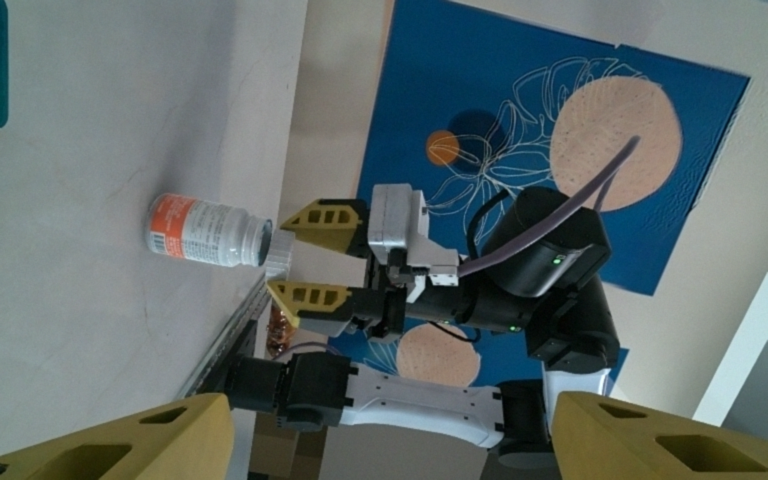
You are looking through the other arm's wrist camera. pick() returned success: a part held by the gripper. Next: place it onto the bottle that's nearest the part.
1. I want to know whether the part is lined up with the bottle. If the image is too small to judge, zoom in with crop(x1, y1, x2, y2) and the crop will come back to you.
crop(230, 190, 360, 320)
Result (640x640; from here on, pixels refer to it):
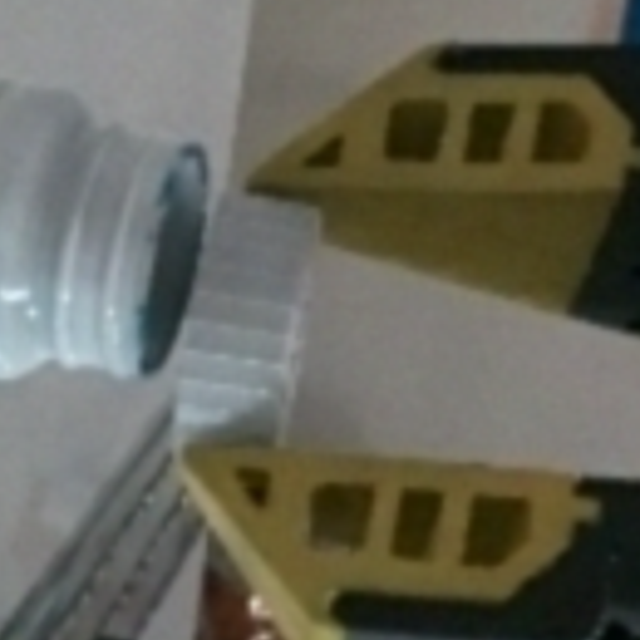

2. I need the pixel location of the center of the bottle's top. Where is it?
(177, 260)

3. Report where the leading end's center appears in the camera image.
(199, 324)

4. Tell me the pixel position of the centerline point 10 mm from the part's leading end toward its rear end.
(264, 334)

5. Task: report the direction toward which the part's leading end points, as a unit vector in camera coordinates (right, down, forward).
[-0.97, -0.17, -0.16]

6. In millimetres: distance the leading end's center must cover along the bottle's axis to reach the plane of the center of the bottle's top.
2 mm

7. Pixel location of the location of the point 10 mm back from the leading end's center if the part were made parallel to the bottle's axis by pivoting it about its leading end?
(263, 336)

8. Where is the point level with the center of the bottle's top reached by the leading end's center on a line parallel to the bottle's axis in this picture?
(183, 321)

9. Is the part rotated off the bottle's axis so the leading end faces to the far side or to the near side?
Near side

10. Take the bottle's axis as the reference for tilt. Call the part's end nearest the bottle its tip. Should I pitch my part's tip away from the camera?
Yes.

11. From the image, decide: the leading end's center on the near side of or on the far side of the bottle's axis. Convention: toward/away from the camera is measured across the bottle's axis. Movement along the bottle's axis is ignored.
Far side
